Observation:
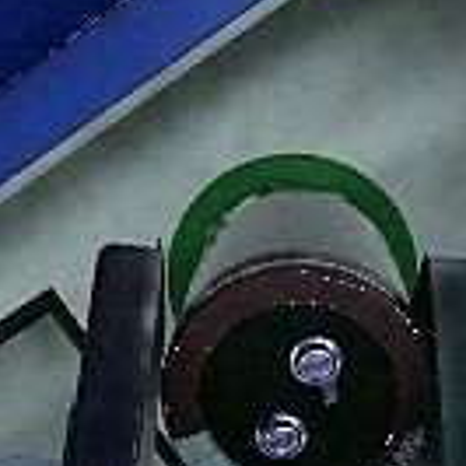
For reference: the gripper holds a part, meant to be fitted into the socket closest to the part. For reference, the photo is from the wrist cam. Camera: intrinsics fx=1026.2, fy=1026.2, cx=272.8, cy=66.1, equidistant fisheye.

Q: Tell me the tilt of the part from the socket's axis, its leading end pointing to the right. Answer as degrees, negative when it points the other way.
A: 1
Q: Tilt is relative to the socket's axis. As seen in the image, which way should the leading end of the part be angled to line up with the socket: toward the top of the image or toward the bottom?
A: bottom
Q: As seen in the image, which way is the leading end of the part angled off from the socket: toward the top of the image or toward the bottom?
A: top
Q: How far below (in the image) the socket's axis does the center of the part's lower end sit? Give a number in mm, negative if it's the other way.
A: -4.0
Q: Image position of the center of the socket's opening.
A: [292, 278]
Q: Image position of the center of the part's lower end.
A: [296, 286]
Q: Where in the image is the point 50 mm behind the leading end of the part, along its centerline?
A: [298, 415]
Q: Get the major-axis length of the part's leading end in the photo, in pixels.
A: 199 px
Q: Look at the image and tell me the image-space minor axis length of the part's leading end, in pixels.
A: 189 px
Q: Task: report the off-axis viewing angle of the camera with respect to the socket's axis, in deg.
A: 13 degrees
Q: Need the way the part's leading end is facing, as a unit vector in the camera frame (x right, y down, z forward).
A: [0.02, -0.06, 1.00]
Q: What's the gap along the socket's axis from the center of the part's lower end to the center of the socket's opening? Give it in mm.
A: Can't tell exactly from nearly end-on: probably 7 to 26 mm. A look from the side would help.
